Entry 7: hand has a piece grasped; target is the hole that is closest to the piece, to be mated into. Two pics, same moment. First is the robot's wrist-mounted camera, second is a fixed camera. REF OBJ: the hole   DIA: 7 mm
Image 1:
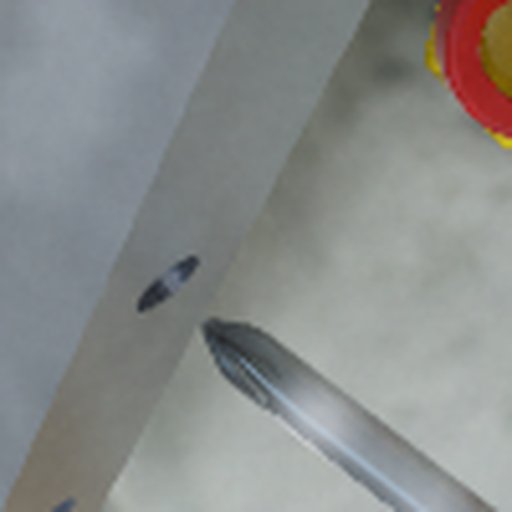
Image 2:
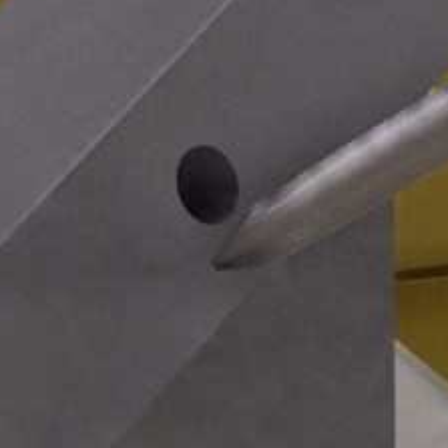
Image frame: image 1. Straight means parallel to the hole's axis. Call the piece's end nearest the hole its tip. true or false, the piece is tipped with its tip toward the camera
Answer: false
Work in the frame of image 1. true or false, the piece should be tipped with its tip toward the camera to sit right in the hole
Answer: true
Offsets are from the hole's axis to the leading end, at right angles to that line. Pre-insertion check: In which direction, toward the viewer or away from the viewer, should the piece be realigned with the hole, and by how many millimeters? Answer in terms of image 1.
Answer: Toward the viewer, 7.8 mm
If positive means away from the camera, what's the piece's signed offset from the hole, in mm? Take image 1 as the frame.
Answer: +7.8 mm
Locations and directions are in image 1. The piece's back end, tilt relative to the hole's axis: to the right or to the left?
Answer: right
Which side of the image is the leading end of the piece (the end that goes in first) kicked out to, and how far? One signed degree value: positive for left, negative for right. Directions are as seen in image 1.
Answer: 8°
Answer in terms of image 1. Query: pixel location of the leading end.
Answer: [204, 323]
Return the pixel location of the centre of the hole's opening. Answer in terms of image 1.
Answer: [167, 284]
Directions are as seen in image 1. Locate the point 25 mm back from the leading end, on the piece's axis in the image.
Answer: [394, 473]
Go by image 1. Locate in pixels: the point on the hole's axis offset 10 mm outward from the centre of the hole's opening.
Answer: [245, 369]
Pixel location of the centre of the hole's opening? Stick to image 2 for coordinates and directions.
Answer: [207, 184]
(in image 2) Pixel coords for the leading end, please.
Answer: [214, 264]
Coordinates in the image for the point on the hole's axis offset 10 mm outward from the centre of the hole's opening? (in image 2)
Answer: [281, 165]
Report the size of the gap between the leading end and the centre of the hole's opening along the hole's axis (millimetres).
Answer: 2.7 mm
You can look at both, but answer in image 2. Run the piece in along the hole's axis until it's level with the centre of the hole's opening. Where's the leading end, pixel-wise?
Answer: [194, 269]
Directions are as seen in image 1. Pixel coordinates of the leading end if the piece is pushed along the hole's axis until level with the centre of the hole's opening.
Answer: [184, 301]
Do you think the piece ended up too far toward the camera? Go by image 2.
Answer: Yes
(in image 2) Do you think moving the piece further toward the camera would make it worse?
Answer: Yes
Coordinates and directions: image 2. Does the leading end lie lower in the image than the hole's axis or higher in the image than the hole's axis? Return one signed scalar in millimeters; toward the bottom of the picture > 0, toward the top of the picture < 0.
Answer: 6.8
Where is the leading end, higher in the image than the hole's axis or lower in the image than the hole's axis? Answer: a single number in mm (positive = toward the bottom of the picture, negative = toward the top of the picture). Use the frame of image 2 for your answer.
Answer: 6.8
